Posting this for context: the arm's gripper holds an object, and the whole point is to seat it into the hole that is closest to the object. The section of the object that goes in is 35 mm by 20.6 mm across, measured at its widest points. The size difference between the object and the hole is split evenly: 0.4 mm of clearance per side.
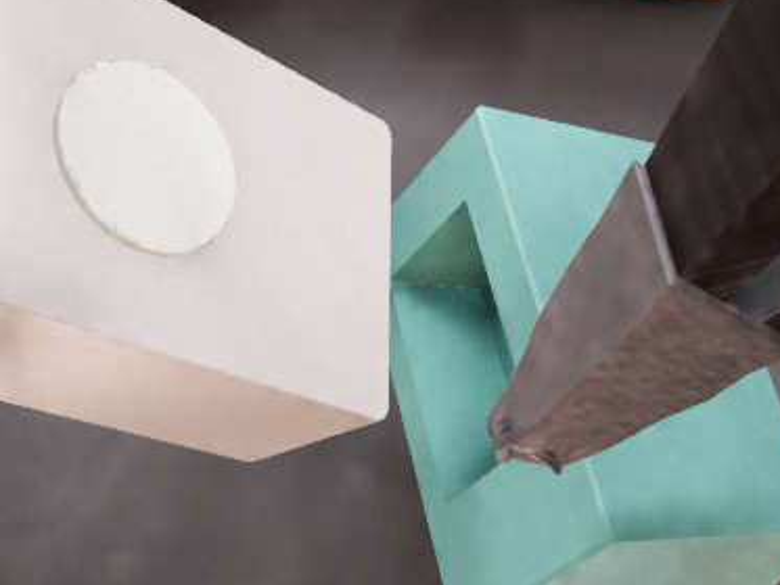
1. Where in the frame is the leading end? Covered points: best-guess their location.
(325, 294)

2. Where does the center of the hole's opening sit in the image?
(455, 352)

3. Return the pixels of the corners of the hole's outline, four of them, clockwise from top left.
(465, 199), (535, 437), (445, 505), (388, 280)

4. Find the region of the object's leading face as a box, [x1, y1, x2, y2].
[258, 125, 392, 464]

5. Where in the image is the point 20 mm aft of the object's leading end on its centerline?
(172, 234)

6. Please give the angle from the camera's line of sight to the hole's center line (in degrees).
55°

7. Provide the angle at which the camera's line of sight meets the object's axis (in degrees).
54°

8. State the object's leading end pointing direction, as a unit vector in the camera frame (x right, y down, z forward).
[0.64, 0.26, 0.73]

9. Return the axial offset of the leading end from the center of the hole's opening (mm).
29.1 mm

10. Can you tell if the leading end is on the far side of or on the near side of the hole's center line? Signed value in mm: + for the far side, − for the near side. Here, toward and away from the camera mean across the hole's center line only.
-15.7

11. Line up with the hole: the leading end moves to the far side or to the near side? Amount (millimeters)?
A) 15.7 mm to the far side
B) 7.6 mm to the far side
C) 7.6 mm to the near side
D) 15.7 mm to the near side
A

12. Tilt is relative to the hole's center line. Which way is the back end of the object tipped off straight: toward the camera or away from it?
The back end is tipped toward the camera.

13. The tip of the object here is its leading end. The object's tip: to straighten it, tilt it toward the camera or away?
Toward, by 9°.

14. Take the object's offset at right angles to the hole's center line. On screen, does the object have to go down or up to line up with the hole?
Down

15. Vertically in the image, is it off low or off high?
High

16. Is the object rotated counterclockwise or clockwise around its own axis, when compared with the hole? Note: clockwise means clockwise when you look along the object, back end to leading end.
clockwise
